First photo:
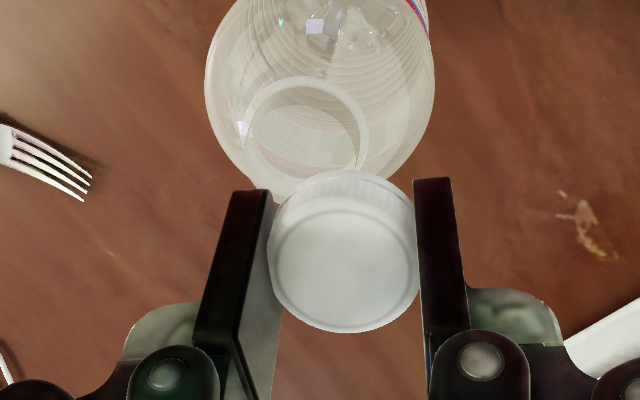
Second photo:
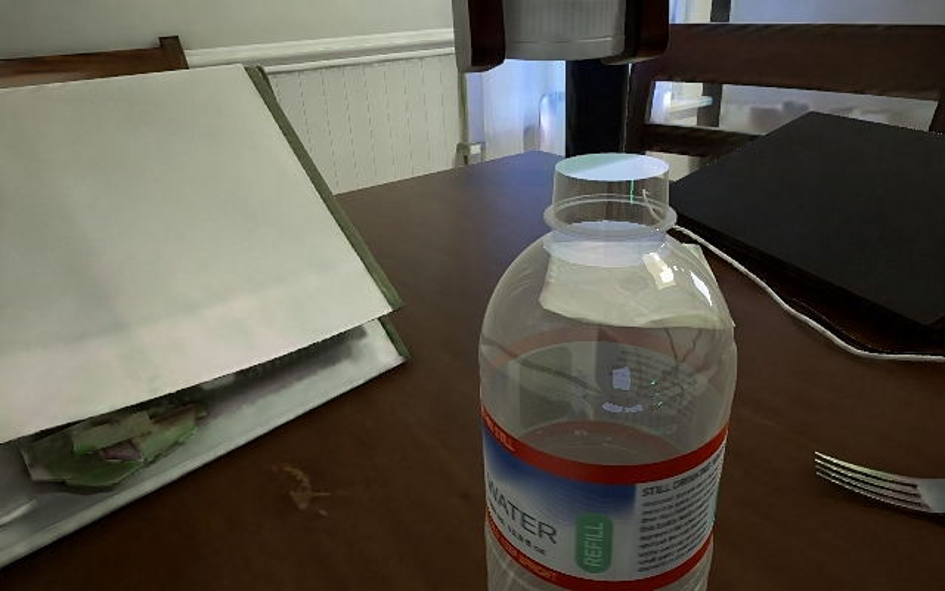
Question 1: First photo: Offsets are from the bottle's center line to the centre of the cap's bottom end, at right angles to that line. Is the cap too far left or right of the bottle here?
right

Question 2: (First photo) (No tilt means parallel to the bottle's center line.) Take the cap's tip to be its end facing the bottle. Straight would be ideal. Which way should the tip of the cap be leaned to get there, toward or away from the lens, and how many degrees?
Toward the lens, 2.1°

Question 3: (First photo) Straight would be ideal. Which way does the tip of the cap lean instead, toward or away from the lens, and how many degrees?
Away from the lens, 2.1°

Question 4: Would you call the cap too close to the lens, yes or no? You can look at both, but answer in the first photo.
No

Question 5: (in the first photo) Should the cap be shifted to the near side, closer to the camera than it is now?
Yes

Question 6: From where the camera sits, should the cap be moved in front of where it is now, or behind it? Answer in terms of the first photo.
in front
